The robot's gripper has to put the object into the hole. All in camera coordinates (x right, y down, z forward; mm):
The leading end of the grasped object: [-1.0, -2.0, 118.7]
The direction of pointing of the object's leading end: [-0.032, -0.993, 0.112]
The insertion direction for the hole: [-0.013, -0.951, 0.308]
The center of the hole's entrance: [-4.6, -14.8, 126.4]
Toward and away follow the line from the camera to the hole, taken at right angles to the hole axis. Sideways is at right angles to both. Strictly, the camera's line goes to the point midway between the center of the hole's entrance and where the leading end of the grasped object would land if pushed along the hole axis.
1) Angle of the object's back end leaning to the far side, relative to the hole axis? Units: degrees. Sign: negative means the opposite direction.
11.5

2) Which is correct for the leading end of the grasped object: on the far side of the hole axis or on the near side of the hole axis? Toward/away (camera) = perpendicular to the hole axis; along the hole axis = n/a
Near side

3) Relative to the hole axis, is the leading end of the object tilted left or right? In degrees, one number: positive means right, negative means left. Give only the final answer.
-1.3

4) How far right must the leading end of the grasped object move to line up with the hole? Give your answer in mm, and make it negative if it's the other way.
-3.3
